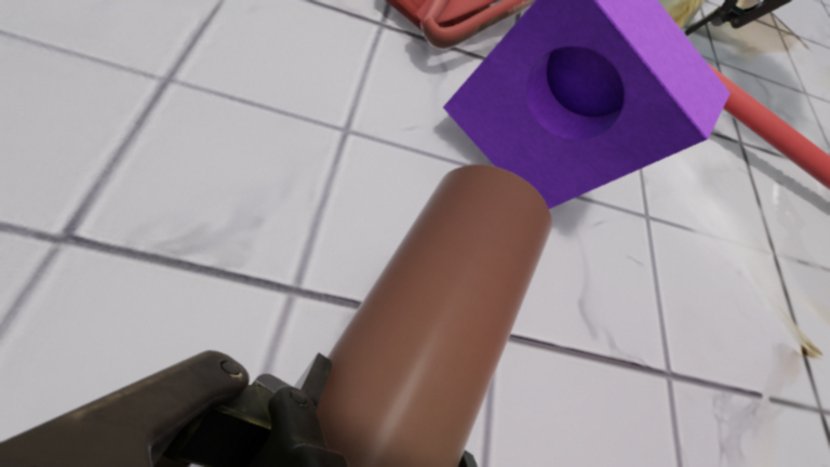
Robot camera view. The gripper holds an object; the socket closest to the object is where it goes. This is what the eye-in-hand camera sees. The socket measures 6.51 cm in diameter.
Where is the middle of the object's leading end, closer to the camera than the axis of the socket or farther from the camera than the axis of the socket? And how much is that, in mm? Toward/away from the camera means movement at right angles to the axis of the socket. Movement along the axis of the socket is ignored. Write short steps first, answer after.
Leading end at [493, 207], socket at [571, 96]
Gap along the axis ≈ 109.9 mm
Pushed straight in, it lands at [577, 108]
Its miss has a component of 5.6 px farther from the camera
Scale that way ≈ 1.39 px/mm
Offset = 5.6 / 1.39 = 4.0 mm
Answer: 4.0 mm farther
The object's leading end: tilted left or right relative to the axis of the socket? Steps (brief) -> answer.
Leading end at [493, 207]
50 mm back along its center line: [455, 281]
If it were straight, that would be at [440, 271]
The difference has a component of 18.4 px right
At about 2.11 px/mm, that's 18.4 / 2.11 = 8.7 mm
Its tail end leans asin(8.7 / 50) = 10° that way, so its leading end points left
Answer: Left
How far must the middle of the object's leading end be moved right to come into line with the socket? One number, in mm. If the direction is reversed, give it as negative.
-8.0
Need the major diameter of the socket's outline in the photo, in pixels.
99
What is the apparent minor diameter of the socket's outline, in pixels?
92
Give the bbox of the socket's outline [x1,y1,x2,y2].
[526, 46, 624, 139]
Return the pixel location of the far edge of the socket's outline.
[544, 128]
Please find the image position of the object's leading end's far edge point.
[471, 231]
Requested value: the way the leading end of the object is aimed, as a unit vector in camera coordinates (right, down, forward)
[0.46, -0.74, 0.49]
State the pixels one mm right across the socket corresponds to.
1.5
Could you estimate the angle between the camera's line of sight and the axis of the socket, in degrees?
34
